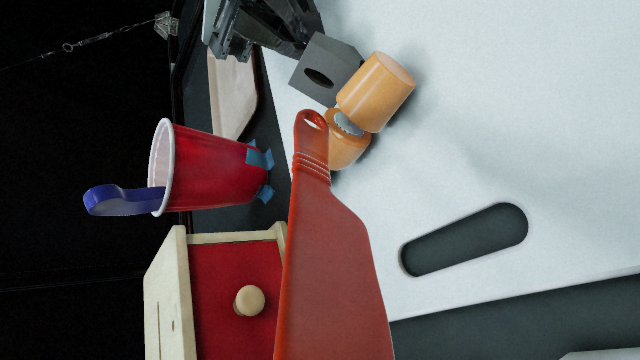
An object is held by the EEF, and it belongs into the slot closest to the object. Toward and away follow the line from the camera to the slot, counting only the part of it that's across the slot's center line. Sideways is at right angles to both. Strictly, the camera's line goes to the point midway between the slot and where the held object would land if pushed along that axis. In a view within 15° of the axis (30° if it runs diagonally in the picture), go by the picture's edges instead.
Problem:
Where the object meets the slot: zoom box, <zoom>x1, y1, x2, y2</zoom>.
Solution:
<zoom>220, 40, 380, 200</zoom>
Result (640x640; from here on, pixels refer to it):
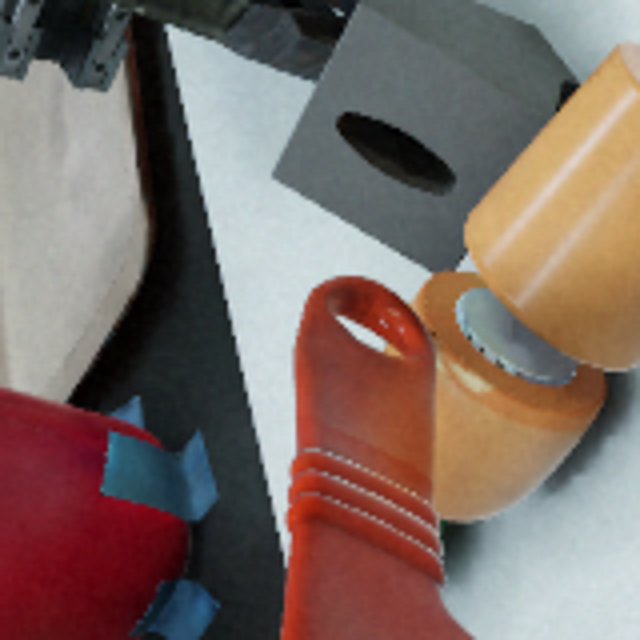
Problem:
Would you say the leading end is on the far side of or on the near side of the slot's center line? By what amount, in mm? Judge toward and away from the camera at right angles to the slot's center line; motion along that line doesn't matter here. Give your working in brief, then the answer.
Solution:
Leading end at (366, 296), slot at (396, 154)
Gap along the axis ≈ 33.4 mm
Pushed straight in, it lands at (401, 211)
Its miss has a component of 50.0 px to the far side
Scale that way ≈ 5.16 px/mm
Offset = 50.0 / 5.16 = 9.7 mm
Answer: 9.7 mm to the far side
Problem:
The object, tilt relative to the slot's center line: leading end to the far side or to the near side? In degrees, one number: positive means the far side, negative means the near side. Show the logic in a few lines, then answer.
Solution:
Leading end at (366, 296)
50 mm back along its center line: (377, 449)
If it were straight, that would be at (295, 470)
The difference has a component of 46.1 px to the near side
At about 5.96 px/mm, that's 46.1 / 5.96 = 7.7 mm
Its tail end leans asin(7.7 / 50) = 9° that way, so its leading end points to the far side
Answer: 9
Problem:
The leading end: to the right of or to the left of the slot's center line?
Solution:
right
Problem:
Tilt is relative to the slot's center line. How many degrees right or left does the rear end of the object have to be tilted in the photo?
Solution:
10° left.
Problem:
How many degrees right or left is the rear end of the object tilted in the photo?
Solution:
10° right.
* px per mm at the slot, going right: 5.6
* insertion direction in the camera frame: [0.17, -0.62, 0.76]
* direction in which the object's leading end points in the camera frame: [-0.05, -0.57, 0.82]
